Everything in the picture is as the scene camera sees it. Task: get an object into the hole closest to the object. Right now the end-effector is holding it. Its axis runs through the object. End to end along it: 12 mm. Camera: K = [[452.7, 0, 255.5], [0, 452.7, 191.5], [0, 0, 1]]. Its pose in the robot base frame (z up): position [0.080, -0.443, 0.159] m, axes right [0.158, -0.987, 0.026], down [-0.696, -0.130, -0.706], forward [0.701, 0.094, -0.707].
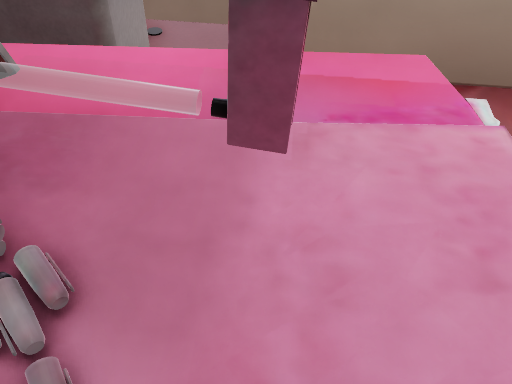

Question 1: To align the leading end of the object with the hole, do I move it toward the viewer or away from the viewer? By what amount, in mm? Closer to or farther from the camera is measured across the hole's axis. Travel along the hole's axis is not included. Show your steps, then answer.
Leading end at (212, 107), hole at (199, 102)
Gap along the axis ≈ 5.0 mm
Pushed straight in, it lands at (199, 105)
Its miss has a component of 0.8 px away from the viewer
Scale that way ≈ 0.59 px/mm
Offset = 0.8 / 0.59 = 1.4 mm
=> 1.4 mm toward
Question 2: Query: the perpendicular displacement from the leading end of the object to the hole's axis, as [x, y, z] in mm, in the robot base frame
[-0.7, -0.1, 1.5]
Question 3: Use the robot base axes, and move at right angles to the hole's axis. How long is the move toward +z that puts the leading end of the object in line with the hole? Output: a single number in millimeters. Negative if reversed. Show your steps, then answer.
Move toward the bottom of the picture ≈ -0.9 mm, along [-0.58, 0.03, -0.81]
Move away from the viewer ≈ -1.4 mm, along [0.81, 0.02, -0.58]
z: -0.9 × -0.81 + -1.4 × -0.58 = 1.5 mm
=> 1.5
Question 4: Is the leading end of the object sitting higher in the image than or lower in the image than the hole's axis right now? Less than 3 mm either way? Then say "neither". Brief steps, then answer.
Leading end at (212, 107), hole at (199, 102)
Gap along the axis ≈ 5.0 mm
Pushed straight in, it lands at (199, 105)
Its miss has a component of 2.3 px toward the bottom of the picture
Scale that way ≈ 2.7 px/mm
Offset = 2.3 / 2.7 = 0.9 mm
=> neither
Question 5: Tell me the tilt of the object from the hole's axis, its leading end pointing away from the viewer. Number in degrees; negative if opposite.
0
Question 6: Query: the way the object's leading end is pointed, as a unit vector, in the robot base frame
[-0.01, 1.00, 0.02]
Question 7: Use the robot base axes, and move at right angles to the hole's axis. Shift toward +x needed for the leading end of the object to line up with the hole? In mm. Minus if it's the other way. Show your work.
Move toward the bottom of the picture ≈ -0.9 mm, along [-0.58, 0.03, -0.81]
Move away from the viewer ≈ -1.4 mm, along [0.81, 0.02, -0.58]
x: -0.9 × -0.58 + -1.4 × 0.81 = -0.6 mm
=> -0.6
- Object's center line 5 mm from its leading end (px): (225, 108)
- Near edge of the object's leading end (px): (211, 106)
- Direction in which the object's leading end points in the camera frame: [-0.99, -0.14, 0.07]
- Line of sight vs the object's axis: 79°
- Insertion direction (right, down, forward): [-0.99, -0.15, 0.07]
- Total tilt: 1°
